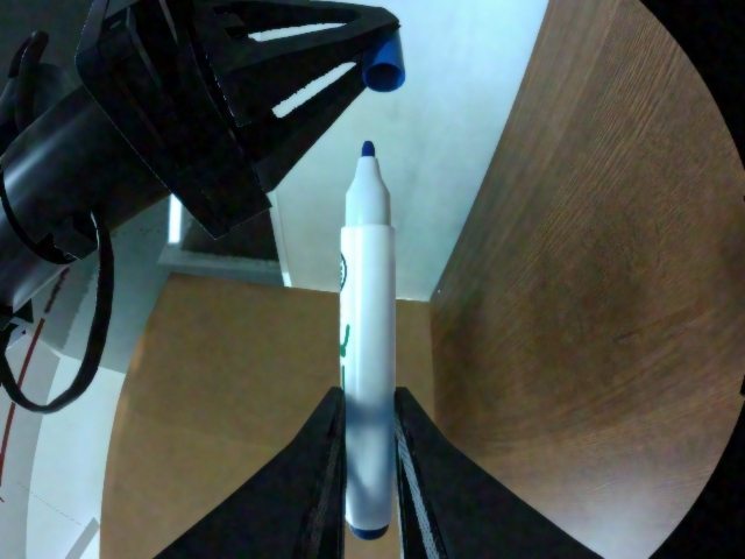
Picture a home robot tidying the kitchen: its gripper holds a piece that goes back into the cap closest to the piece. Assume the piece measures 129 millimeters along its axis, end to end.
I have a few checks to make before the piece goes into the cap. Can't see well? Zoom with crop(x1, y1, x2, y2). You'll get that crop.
crop(240, 0, 500, 260)
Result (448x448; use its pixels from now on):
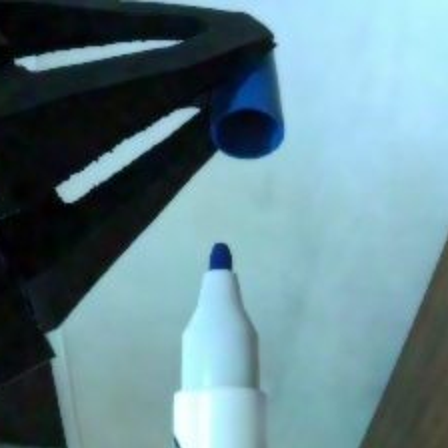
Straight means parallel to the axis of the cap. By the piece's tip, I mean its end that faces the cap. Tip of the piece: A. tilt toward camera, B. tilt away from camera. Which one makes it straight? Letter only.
B
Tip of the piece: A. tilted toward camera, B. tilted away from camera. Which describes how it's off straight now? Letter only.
A
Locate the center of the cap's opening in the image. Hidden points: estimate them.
[247, 133]
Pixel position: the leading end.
[220, 242]
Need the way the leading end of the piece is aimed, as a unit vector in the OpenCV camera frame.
[0.00, -1.00, 0.02]
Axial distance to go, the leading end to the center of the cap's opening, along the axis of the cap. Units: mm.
30.7 mm
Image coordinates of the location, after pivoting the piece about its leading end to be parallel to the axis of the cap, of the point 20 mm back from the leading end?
[219, 338]
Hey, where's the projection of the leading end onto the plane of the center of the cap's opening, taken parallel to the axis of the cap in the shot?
[221, 134]
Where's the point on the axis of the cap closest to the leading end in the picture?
[251, 241]
